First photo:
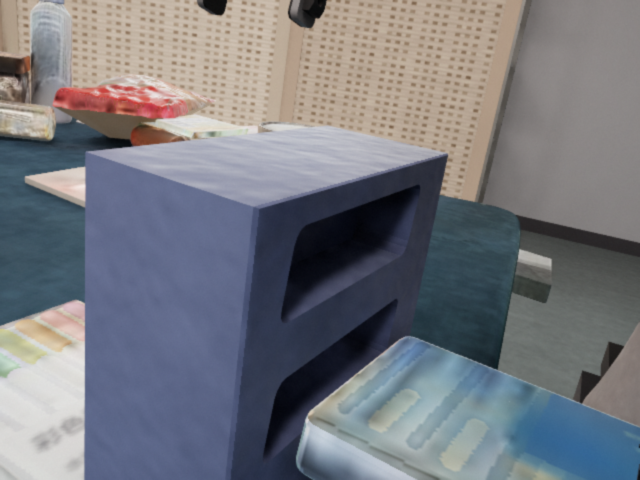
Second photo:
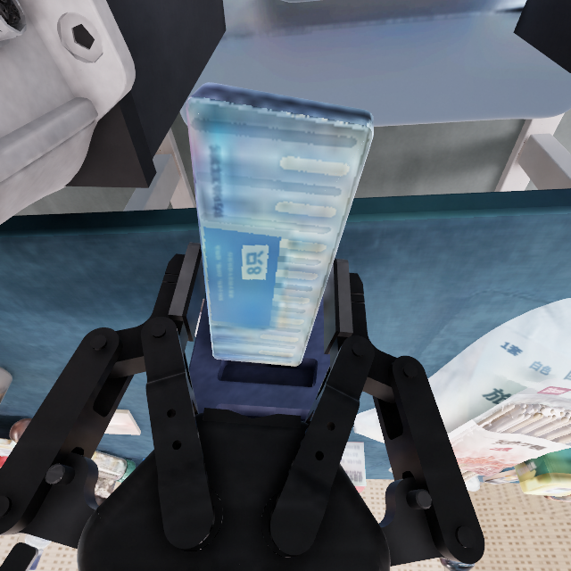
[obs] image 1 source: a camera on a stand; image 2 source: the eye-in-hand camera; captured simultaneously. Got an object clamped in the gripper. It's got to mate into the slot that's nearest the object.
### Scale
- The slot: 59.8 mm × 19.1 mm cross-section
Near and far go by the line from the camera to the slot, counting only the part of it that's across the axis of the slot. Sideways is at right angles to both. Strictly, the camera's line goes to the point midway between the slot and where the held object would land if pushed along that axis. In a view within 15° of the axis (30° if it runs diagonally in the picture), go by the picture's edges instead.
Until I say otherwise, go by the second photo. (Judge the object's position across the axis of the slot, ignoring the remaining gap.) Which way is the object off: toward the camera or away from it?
Away from the camera, 8.6 mm.
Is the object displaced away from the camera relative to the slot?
Yes
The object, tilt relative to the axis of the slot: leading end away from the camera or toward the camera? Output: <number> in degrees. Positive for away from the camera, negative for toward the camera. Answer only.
0
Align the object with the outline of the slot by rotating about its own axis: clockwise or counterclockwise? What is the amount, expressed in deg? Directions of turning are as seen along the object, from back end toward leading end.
0 degrees
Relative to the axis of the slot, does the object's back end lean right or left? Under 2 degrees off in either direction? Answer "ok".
ok
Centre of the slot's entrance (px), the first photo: (340, 369)
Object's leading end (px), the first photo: (352, 391)
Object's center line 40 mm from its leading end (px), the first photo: (508, 465)
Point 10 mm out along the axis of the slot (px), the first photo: (377, 385)
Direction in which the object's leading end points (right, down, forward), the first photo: [-0.84, -0.29, 0.47]
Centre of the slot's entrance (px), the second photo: (269, 369)
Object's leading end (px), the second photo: (259, 354)
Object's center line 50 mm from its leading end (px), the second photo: (265, 305)
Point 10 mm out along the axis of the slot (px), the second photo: (270, 361)
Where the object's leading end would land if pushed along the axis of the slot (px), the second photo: (259, 355)
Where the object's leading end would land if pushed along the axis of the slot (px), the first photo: (348, 389)
